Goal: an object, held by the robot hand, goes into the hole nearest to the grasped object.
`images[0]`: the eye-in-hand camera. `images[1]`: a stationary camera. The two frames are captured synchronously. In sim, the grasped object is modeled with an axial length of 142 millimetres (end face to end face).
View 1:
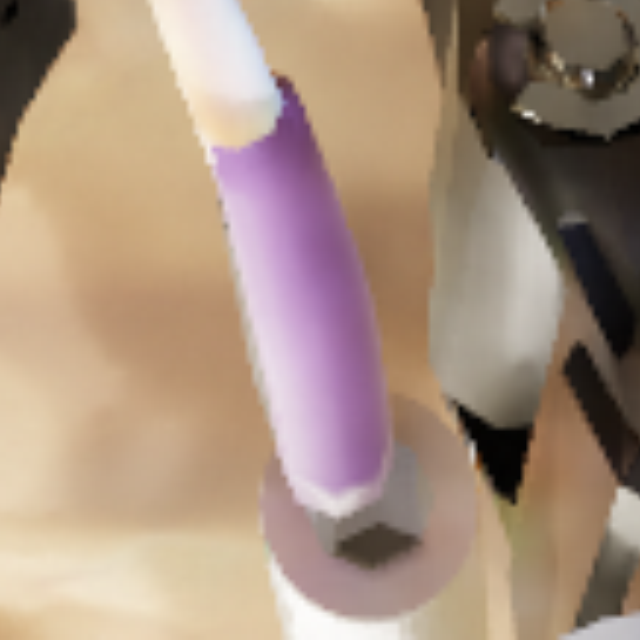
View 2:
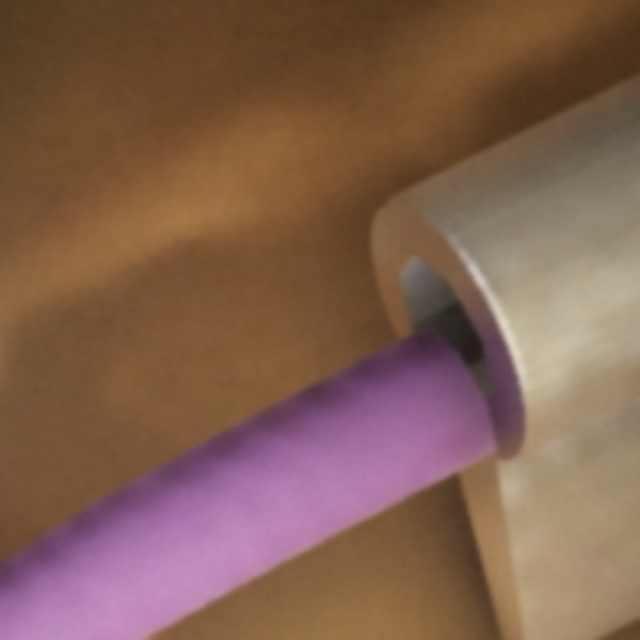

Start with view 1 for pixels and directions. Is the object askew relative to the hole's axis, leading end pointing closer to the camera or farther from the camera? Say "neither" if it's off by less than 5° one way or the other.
neither
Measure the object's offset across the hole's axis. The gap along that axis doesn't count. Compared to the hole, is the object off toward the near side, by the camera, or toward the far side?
Toward the far side, 4.7 mm.
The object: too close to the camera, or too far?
Too far
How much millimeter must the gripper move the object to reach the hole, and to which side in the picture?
2.8 mm to the right
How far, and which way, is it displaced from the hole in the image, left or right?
2.8 mm left
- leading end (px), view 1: [337, 457]
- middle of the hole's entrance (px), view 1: [368, 499]
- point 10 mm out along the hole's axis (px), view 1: [362, 454]
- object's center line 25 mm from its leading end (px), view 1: [317, 337]
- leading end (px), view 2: [456, 392]
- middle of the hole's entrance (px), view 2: [444, 333]
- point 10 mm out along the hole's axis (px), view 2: [340, 385]
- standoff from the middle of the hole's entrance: 0.7 mm
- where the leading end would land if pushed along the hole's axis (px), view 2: [463, 389]
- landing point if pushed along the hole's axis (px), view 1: [338, 460]
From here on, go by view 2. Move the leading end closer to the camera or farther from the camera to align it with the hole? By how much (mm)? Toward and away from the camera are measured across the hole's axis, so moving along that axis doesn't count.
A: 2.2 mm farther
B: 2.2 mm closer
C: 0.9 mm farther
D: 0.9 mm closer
B
